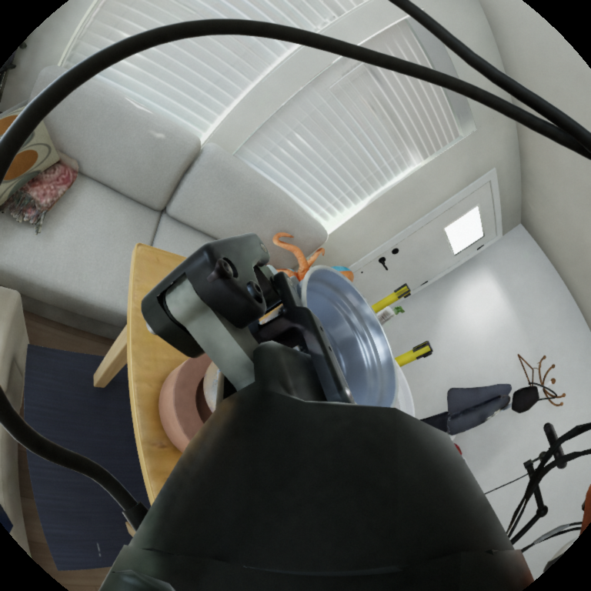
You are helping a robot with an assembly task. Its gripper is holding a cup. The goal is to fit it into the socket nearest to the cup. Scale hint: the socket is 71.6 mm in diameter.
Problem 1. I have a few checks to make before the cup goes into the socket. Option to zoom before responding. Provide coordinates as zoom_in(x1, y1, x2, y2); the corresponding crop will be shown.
zoom_in(130, 210, 410, 490)
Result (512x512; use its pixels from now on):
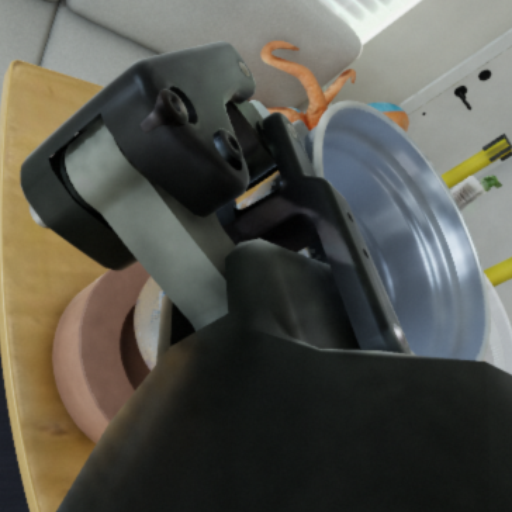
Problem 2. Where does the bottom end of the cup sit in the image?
(194, 332)
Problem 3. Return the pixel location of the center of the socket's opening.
(180, 354)
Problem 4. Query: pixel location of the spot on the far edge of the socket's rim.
(225, 334)
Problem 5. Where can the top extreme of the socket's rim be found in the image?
(154, 292)
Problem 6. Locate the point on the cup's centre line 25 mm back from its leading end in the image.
(226, 319)
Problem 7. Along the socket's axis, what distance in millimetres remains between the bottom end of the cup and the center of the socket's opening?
30.6 mm
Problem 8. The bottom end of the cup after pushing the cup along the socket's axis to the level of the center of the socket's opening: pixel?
(160, 346)
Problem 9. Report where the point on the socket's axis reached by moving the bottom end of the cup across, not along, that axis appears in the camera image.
(214, 340)
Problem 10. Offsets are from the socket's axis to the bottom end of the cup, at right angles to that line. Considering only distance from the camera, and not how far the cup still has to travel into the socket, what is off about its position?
It is too close to the camera
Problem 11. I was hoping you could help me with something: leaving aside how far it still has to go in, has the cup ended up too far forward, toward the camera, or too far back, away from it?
forward
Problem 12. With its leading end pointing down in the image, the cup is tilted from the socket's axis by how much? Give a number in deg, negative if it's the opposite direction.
-1
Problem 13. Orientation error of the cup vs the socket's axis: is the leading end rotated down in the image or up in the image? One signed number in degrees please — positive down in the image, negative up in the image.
-1
